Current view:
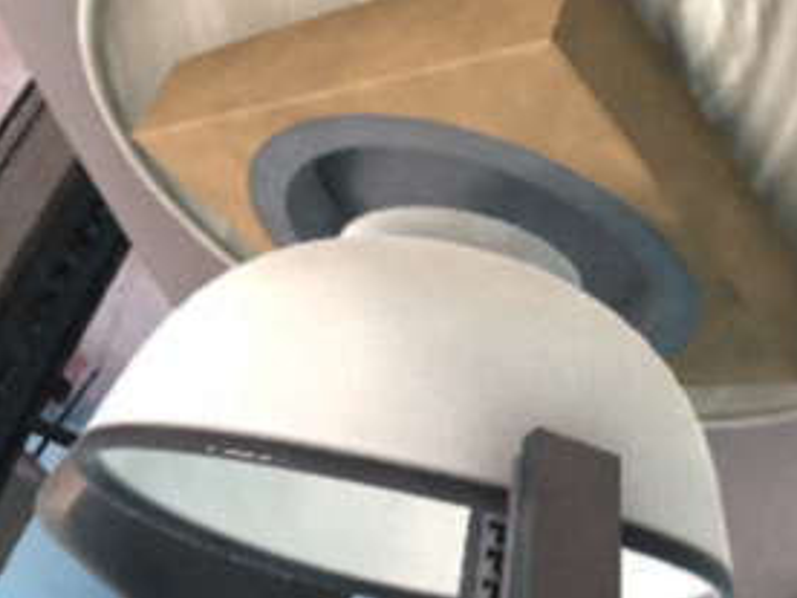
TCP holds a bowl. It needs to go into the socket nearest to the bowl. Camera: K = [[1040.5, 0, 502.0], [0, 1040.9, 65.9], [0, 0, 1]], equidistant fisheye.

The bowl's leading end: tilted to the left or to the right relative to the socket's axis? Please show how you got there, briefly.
Leading end at (459, 268)
50 mm back along its center line: (405, 515)
If it were straight, that would be at (370, 503)
The difference has a component of 36.6 px to the right
At about 5.75 px/mm, that's 36.6 / 5.75 = 6.4 mm
Its rear end leans asin(6.4 / 50) = 7° that way, so its leading end points to the left
=> Left
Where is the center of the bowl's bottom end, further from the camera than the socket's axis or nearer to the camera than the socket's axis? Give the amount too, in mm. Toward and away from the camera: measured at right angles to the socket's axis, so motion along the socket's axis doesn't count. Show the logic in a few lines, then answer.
Leading end at (459, 268), socket at (464, 268)
Gap along the axis ≈ 5.9 mm
Pushed straight in, it lands at (468, 243)
Its miss has a component of 24.4 px nearer to the camera
Scale that way ≈ 2.29 px/mm
Offset = 24.4 / 2.29 = 10.7 mm
=> 10.7 mm nearer
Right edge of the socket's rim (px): (645, 333)
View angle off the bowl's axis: 64 degrees
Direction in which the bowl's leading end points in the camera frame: [0.17, -0.78, 0.61]
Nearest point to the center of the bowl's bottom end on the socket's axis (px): (455, 292)
